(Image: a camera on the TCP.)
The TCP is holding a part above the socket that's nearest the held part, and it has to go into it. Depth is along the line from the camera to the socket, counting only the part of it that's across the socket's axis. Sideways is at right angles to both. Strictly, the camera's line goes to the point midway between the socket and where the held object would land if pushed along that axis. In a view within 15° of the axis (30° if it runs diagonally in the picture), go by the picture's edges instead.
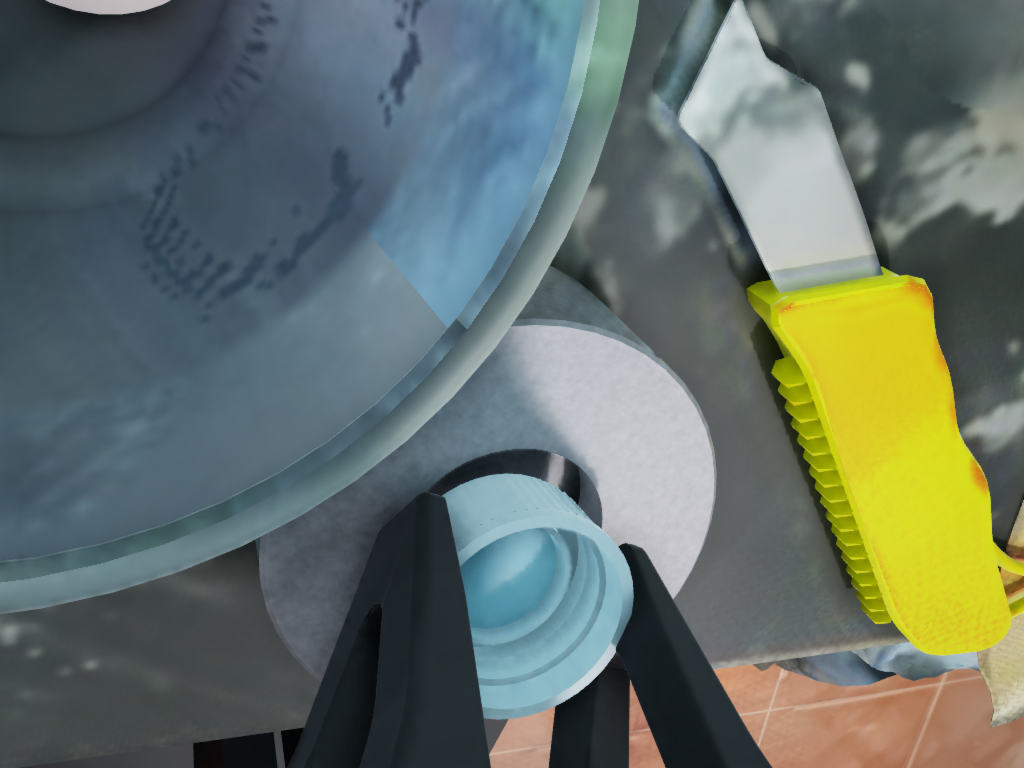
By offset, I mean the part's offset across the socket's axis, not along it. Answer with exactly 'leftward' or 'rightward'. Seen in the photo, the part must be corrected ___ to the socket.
rightward
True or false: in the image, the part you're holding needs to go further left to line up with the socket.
False
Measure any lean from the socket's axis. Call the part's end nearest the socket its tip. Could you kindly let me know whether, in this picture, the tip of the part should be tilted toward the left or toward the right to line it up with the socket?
The tip should be tilted toward the right.
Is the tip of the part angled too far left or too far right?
Too far left
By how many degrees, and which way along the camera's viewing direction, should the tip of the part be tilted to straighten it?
6° toward the camera
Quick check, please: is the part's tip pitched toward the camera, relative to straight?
No
